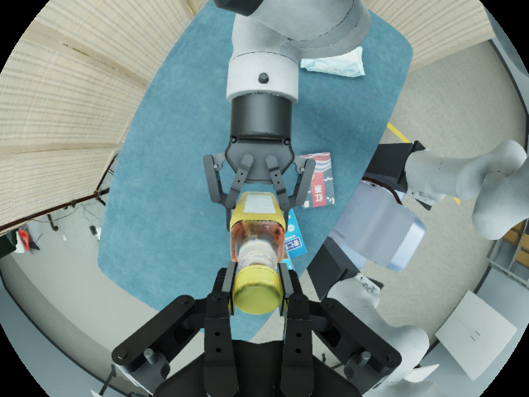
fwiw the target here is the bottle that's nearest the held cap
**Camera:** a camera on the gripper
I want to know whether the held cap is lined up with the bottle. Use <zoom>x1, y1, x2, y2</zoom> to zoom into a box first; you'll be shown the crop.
<zoom>210, 230, 310, 330</zoom>
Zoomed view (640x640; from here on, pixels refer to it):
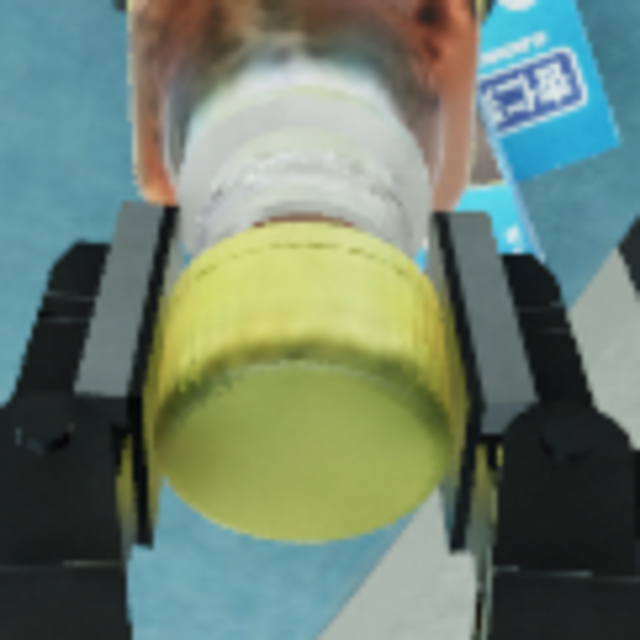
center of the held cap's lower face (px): (303, 322)
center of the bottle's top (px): (303, 290)
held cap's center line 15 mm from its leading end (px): (303, 418)
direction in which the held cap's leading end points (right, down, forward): [-0.03, -0.35, 0.94]
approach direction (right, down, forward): [-0.03, -0.21, 0.98]
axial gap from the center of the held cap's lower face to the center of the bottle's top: 6.5 mm
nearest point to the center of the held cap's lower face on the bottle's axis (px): (303, 321)
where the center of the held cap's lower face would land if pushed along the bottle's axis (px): (304, 290)
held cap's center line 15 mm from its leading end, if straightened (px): (303, 403)

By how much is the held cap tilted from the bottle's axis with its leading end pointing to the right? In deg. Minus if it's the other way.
0.0

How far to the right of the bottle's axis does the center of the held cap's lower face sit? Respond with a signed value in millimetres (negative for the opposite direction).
0.0

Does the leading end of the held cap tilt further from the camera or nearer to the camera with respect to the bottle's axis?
nearer
